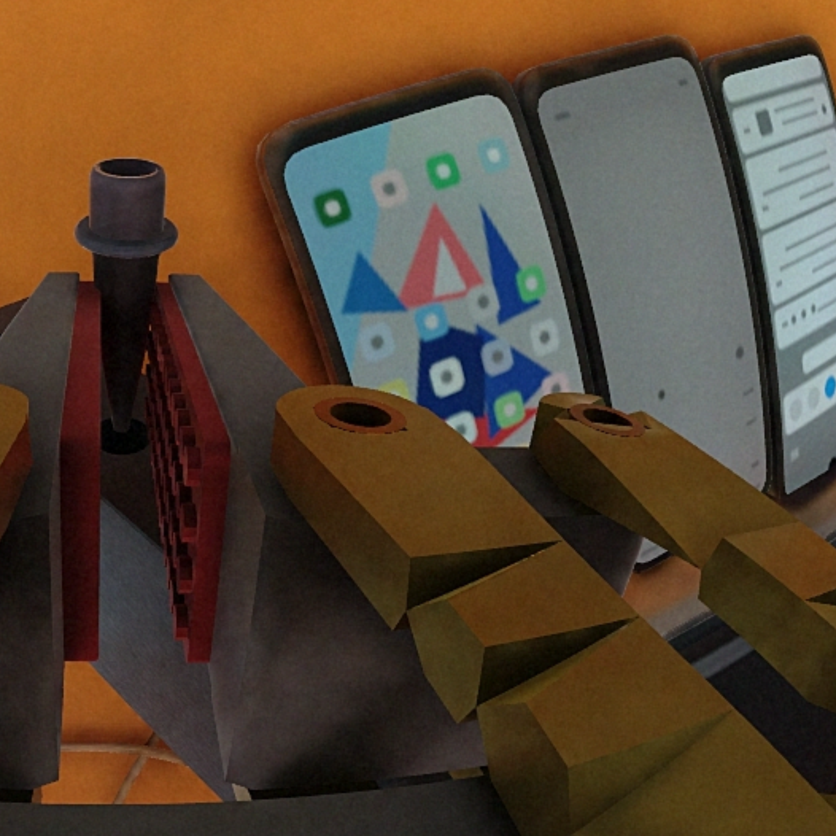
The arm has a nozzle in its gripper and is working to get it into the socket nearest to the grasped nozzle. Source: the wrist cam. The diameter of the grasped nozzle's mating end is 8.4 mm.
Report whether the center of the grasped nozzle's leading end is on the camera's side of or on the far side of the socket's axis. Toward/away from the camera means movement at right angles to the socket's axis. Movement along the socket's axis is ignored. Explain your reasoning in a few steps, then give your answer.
Leading end at [121, 429], socket at [121, 435]
Gap along the axis ≈ 5.6 mm
Pushed straight in, it lands at [120, 457]
Its miss has a component of 21.7 px towards the camera
Scale that way ≈ 3.95 px/mm
Offset = 21.7 / 3.95 = 5.5 mm
Final answer: camera's side

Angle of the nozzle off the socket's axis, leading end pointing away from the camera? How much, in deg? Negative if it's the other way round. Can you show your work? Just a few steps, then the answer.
If it were straight, the nozzle would be seen about 51° from end-on
It's seen about 53° from end-on
Its rear end leans 53 - 51 = 2° away from the camera, so its leading end points towards the camera
Final answer: -2

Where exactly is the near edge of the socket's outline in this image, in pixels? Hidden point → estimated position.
[120, 455]

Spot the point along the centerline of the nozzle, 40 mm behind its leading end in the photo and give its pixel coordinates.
[127, 180]

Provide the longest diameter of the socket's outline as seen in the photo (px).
61 px

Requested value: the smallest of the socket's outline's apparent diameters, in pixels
38 px

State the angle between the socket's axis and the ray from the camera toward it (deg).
51°

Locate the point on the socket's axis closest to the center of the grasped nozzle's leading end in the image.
[122, 408]
